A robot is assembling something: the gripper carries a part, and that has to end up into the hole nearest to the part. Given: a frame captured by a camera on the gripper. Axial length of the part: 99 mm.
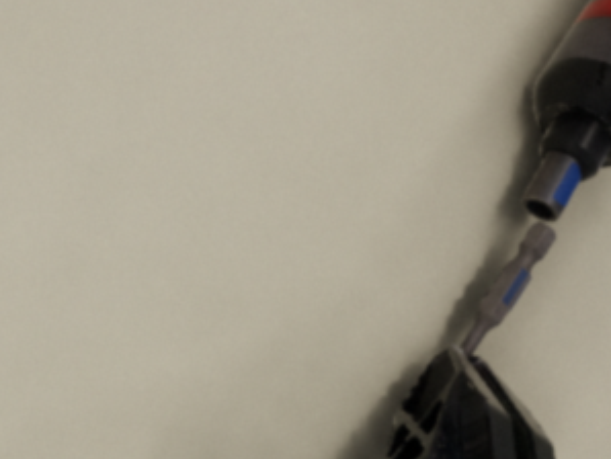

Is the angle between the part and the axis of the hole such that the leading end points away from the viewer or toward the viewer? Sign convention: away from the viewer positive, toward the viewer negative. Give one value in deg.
-6

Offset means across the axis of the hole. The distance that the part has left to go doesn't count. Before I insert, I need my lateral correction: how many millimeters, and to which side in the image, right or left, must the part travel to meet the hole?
4 mm, left

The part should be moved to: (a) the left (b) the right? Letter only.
a

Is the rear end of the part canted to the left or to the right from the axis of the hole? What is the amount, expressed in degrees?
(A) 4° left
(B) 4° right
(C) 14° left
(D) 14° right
A

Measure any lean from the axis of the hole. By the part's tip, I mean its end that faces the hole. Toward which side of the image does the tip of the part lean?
Right
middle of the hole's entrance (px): [539, 209]
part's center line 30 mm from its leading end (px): [477, 332]
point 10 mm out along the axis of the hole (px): [521, 242]
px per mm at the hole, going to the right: 4.1
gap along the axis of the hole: 4 mm
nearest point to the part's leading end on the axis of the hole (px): [532, 222]
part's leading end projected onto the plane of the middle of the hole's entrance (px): [553, 216]
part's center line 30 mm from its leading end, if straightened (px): [487, 335]
